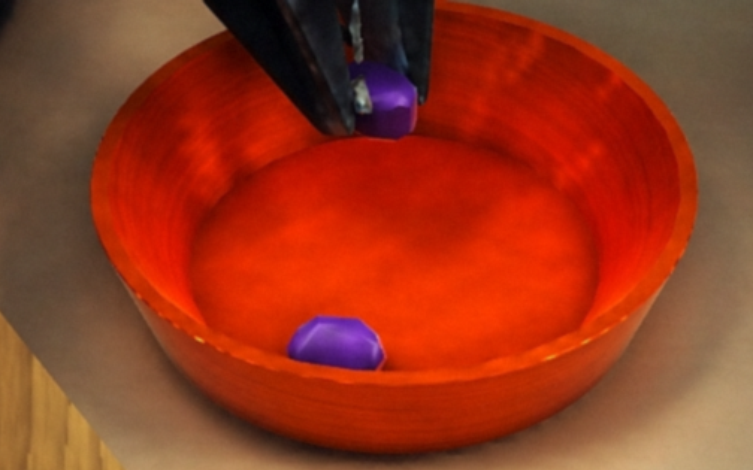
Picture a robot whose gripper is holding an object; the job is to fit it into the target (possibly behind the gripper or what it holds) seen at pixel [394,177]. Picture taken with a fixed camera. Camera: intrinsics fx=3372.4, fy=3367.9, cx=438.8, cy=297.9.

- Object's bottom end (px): [373, 124]
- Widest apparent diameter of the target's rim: 565 px
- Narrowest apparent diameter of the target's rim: 359 px
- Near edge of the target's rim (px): [395, 371]
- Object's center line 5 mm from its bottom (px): [374, 98]
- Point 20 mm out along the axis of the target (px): [394, 77]
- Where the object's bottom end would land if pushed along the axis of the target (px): [373, 154]
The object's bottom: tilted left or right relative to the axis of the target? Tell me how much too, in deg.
Left, 2 degrees
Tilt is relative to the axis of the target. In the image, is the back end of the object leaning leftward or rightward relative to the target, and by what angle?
Rightward, 2°
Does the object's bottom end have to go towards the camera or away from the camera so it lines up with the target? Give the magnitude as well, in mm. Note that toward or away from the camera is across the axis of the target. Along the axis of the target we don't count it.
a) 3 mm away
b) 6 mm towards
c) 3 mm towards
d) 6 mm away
b
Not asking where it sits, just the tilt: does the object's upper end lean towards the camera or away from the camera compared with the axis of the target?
Away
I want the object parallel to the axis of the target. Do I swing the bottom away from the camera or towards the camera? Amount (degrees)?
Away, 4 degrees
